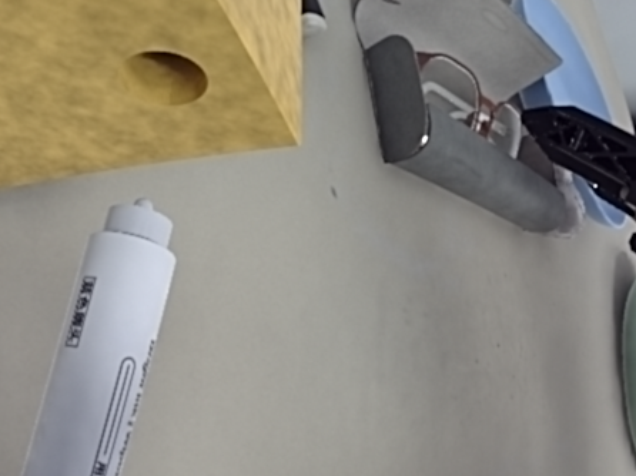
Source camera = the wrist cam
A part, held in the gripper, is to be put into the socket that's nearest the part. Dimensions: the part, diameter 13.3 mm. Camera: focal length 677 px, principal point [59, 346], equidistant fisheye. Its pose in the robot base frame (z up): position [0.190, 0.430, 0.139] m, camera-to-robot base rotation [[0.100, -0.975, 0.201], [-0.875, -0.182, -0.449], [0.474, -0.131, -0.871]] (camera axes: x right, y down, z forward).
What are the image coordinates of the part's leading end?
[145, 198]

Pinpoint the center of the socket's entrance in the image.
[163, 79]

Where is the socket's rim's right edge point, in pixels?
[207, 86]

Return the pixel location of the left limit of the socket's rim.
[118, 73]

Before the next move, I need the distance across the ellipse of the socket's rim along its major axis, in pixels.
90 px

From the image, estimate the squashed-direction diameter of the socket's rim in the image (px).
54 px

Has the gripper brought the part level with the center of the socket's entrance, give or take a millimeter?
no

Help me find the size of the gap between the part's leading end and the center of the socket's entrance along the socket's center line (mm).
25.1 mm

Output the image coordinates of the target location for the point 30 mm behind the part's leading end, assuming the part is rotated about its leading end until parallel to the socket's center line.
[114, 394]

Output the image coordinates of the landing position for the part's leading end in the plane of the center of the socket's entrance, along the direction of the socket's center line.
[163, 68]

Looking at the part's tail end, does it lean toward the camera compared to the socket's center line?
no

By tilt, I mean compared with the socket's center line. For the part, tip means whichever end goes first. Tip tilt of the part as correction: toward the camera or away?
As correction, the tip should be tilted 7.0° away from the camera.

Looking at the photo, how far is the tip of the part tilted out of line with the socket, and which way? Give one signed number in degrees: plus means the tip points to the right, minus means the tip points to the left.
5.7°

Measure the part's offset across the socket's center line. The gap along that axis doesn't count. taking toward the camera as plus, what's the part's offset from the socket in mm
+3.1 mm

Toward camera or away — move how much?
3.1 mm away from the camera.

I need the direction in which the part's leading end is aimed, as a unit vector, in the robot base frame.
[0.98, -0.11, 0.15]

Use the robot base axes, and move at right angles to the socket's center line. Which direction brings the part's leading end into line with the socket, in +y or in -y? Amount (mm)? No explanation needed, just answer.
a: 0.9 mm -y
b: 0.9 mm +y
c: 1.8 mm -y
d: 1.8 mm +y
c

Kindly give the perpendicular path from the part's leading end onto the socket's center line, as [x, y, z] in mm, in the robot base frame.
[-0.2, -1.8, -2.6]

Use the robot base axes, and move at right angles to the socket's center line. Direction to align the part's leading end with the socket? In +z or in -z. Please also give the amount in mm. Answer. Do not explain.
-z, 2.6 mm
